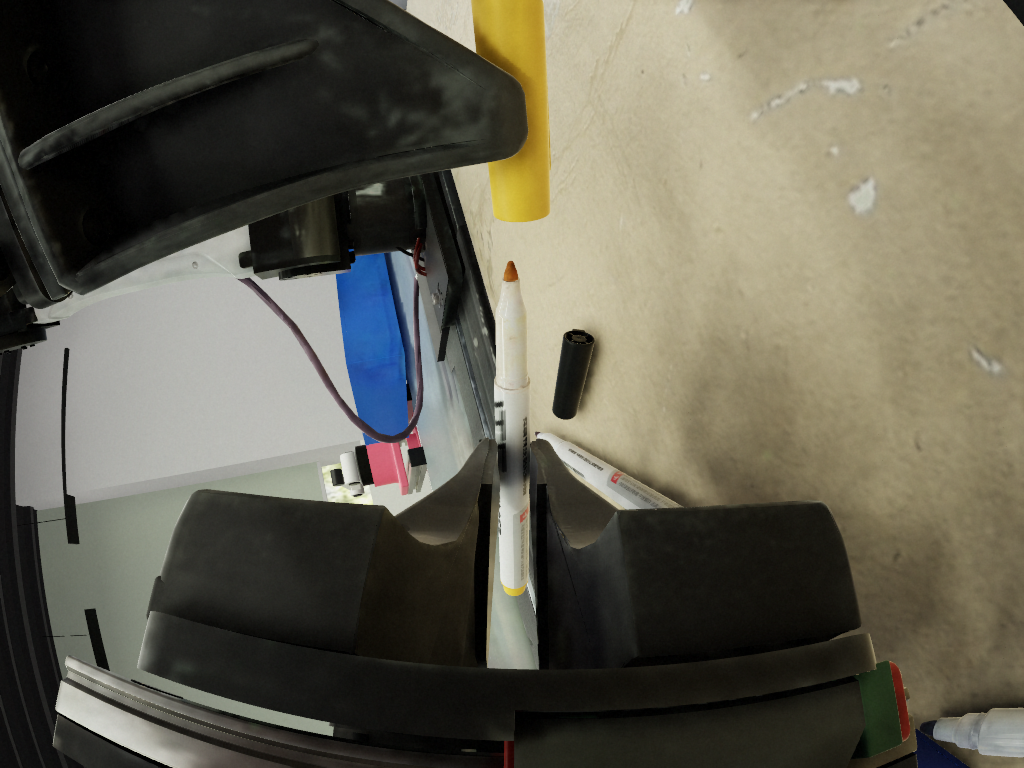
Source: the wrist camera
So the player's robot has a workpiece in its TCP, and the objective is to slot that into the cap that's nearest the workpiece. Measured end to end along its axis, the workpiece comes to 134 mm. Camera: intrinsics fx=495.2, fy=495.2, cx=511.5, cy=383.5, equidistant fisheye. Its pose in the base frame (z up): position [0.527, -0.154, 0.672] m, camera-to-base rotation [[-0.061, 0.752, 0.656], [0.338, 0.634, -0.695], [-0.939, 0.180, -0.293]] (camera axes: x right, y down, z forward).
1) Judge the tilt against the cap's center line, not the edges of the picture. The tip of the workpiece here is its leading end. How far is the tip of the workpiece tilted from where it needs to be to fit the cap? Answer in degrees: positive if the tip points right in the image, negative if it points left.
+4°
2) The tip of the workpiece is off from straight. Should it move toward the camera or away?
toward
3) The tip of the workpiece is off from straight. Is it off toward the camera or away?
away
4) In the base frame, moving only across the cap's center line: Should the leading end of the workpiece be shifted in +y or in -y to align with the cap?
+y
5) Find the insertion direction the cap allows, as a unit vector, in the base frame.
[-0.99, -0.09, 0.11]
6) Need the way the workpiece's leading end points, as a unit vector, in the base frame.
[-0.99, -0.15, 0.02]
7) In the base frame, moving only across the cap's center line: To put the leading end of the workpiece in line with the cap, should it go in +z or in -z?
+z
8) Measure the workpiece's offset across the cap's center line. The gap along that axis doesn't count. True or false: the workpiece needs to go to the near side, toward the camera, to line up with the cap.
True
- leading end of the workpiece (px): [510, 261]
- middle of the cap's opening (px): [521, 212]
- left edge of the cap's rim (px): [497, 214]
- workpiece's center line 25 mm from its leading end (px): [511, 352]
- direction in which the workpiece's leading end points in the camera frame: [-0.01, -0.83, -0.55]
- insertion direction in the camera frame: [-0.07, -0.78, -0.62]
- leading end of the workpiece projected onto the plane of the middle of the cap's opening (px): [505, 189]
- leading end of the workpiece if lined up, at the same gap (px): [527, 294]
